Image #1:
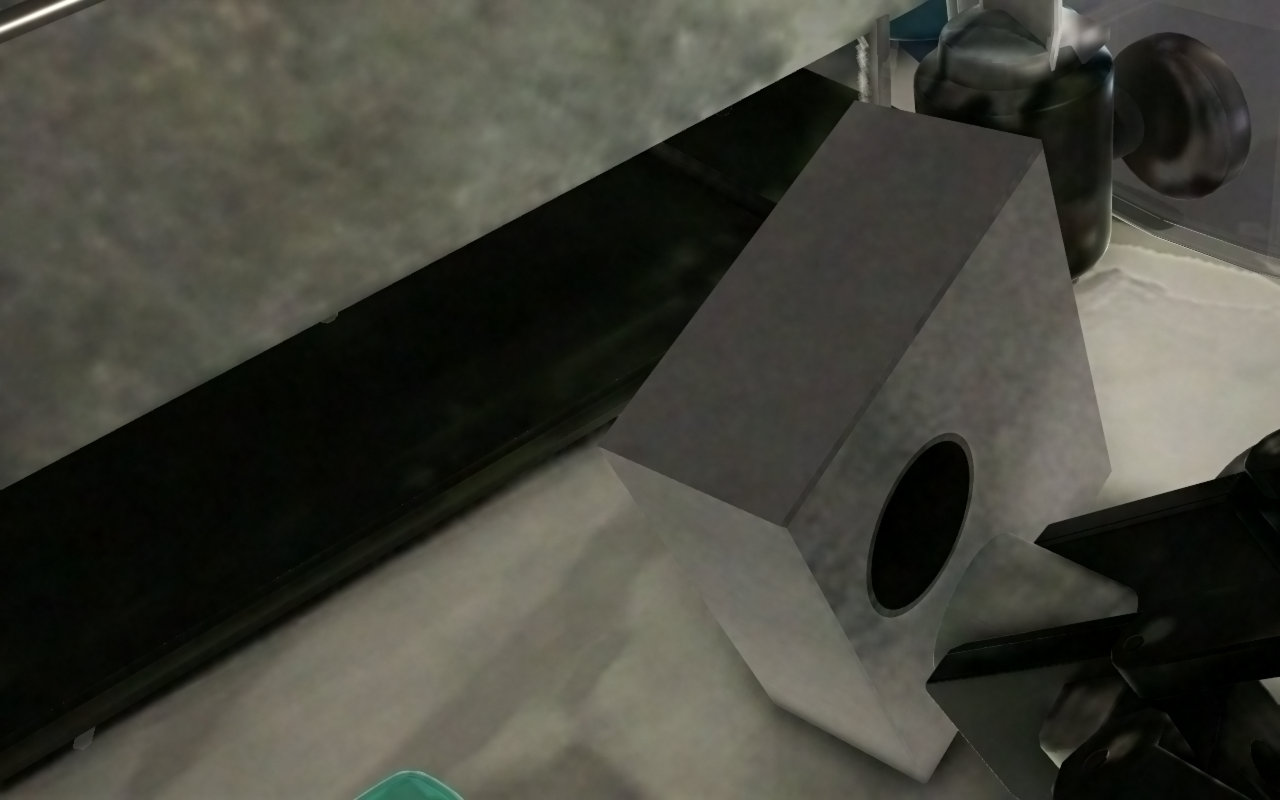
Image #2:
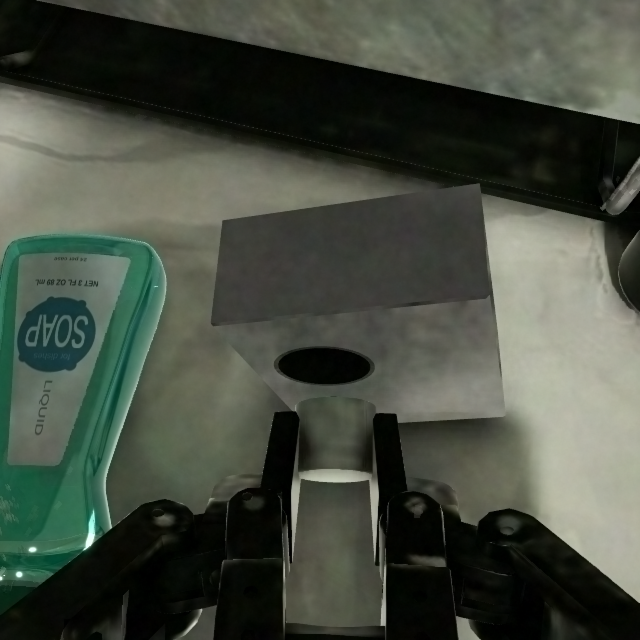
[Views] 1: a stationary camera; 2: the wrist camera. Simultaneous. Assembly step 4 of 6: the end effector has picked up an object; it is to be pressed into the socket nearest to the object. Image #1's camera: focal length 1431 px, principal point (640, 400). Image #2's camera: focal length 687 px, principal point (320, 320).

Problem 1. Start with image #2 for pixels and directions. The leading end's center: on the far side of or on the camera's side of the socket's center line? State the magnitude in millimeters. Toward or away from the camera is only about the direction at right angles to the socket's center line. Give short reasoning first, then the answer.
Image #2: leading end at (335, 407), socket at (324, 367)
Image #1: leading end at (975, 605), socket at (922, 525)
Let g be the gap along the axis, d the offset away from image #2's camera, and s the offset to the right in image #2
s ≈ 3.4 mm
In image #2 it looks 11.1 mm out along the axis: 0.92 g + 0.39 d = 11.1
In image #1 it looks 7.6 mm across the axis (down is positive): 0.63 d - 0.78 s = 7.6
Solving: g = 5.2 mm, d = 16.3 mm
Final answer: Far side, 16.3 mm

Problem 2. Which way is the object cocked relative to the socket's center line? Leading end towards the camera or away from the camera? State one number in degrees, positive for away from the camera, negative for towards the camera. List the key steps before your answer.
If it were straight, the object would be seen about 70° from end-on
It's seen about 75° from end-on
Its tail end leans 75 - 70 = 5° away from the camera, so its leading end points towards the camera
Final answer: -5
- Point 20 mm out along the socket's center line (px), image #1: (1058, 581)
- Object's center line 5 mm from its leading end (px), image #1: (1007, 621)
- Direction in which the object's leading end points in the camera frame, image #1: [-0.76, -0.35, 0.54]
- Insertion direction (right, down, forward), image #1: [-0.74, -0.30, 0.60]
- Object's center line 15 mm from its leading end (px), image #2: (334, 461)
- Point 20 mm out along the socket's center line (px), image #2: (321, 441)
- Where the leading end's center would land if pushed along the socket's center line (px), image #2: (336, 389)
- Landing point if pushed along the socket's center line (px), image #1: (942, 591)

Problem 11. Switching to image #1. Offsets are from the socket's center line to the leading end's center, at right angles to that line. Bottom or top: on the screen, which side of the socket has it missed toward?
bottom

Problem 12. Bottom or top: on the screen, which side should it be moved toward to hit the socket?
top
